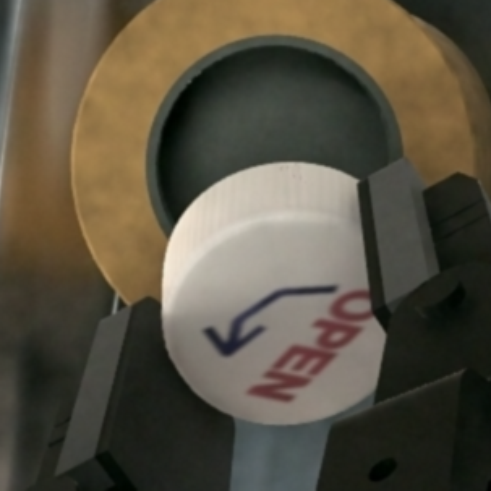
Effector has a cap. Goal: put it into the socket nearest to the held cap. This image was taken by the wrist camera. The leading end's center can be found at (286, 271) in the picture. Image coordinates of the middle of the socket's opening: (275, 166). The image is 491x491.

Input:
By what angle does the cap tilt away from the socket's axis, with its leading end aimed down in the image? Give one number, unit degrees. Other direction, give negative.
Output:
-24.0
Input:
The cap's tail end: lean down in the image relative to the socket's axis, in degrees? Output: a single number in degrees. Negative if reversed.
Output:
24.0
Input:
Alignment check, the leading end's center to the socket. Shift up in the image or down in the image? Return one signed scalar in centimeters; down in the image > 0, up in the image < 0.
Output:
-1.27
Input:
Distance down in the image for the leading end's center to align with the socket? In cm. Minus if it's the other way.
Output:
-1.27
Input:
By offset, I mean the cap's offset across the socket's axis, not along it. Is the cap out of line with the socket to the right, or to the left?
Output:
right
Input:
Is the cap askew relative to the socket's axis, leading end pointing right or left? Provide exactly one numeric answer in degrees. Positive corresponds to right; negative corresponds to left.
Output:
-1.5
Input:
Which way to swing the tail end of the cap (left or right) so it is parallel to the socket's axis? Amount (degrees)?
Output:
left, 1.5 degrees
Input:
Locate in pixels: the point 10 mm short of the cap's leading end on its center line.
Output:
(291, 314)
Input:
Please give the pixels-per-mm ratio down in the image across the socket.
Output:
7.1
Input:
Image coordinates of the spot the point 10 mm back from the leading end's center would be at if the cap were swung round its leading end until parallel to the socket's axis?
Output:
(289, 282)
